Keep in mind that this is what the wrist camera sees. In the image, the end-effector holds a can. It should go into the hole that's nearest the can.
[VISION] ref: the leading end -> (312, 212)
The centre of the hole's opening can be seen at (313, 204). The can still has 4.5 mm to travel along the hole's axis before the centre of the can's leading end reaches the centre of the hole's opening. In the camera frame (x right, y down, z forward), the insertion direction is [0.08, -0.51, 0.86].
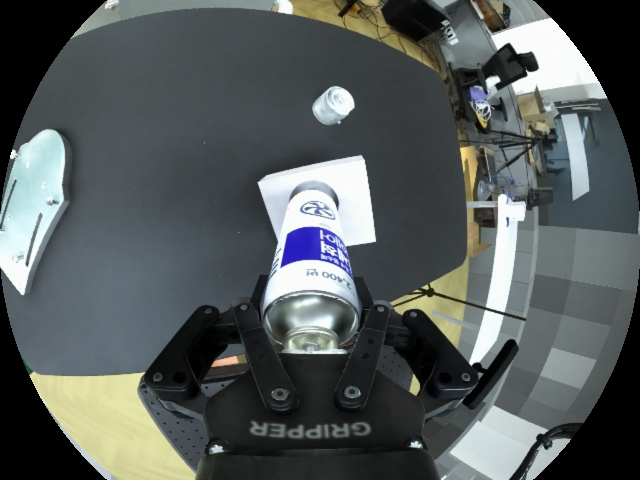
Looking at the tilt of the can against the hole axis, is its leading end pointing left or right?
Left

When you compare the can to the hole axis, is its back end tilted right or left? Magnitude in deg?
Right, 6°

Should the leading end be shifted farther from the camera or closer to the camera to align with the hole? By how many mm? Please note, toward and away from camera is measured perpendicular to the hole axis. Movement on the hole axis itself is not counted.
Closer, 8.5 mm

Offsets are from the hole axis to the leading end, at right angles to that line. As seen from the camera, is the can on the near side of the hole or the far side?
far

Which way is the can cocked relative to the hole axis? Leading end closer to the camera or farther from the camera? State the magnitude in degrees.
Farther, 2°

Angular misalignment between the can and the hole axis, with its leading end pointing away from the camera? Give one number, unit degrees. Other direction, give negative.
+2
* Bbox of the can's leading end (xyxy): [288, 189, 335, 233]
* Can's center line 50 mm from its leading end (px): (311, 231)
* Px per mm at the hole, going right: 0.8
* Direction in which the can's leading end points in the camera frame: [-0.03, -0.51, 0.86]
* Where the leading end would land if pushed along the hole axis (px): (312, 210)
